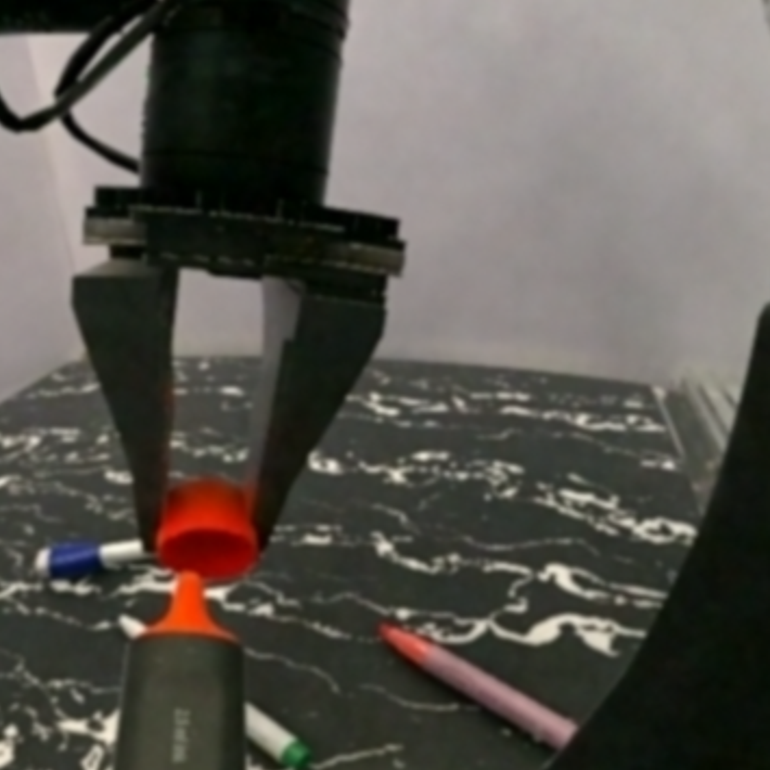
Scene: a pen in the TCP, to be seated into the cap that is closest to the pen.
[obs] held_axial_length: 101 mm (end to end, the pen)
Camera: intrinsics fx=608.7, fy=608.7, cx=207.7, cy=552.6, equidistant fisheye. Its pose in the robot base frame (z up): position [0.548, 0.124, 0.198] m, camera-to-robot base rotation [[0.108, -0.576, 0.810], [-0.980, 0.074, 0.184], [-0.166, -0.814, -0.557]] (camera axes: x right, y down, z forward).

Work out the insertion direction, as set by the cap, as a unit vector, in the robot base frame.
[0.99, 0.12, -0.04]

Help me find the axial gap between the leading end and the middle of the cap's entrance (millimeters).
6 mm

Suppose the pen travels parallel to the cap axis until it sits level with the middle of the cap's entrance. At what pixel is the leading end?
(191, 559)

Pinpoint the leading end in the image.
(190, 571)

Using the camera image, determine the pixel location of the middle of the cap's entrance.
(207, 554)

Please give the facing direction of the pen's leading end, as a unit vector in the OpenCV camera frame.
[0.02, -0.67, 0.74]

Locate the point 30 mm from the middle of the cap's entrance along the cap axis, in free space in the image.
(208, 625)

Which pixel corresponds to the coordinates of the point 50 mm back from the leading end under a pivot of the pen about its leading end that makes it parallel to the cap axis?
(187, 714)

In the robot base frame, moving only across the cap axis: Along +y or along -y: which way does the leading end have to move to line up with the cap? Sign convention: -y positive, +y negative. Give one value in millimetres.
5

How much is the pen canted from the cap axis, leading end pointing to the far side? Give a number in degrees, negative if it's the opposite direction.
-10

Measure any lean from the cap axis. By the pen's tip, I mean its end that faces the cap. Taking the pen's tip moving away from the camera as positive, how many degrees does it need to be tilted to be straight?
10°

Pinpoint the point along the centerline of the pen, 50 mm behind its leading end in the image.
(180, 739)
